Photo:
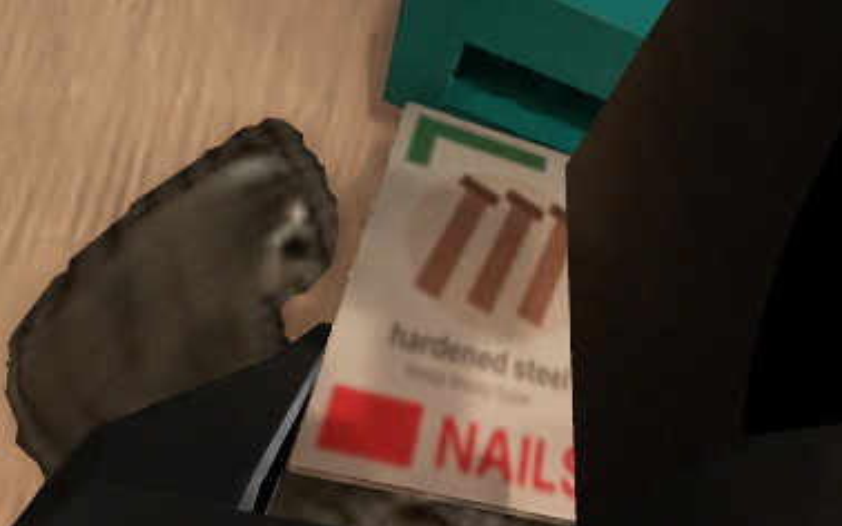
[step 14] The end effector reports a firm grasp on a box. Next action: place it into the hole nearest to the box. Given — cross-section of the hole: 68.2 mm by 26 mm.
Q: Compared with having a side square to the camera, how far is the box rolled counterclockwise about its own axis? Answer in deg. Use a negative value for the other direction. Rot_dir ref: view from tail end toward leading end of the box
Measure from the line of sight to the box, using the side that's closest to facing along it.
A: -13
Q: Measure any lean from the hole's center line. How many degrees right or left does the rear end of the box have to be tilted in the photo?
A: 5° left.
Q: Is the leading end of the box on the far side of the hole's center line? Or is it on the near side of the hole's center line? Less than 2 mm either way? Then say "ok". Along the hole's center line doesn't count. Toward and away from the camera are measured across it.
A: Far side
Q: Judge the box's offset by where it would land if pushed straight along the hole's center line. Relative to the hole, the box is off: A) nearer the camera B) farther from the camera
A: B
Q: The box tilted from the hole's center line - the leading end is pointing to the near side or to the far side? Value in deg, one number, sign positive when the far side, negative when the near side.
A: -1
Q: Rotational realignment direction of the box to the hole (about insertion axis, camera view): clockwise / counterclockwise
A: counterclockwise
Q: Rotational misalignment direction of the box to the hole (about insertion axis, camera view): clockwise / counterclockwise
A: clockwise
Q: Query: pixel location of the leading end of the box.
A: (506, 159)
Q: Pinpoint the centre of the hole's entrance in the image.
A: (564, 119)
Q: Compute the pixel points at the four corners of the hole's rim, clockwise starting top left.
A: (463, 40), (697, 138), (647, 184), (442, 101)
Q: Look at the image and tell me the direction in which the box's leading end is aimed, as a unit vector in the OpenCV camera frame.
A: [0.15, -0.84, 0.52]
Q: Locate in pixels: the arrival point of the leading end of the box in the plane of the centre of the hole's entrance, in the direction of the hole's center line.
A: (511, 142)
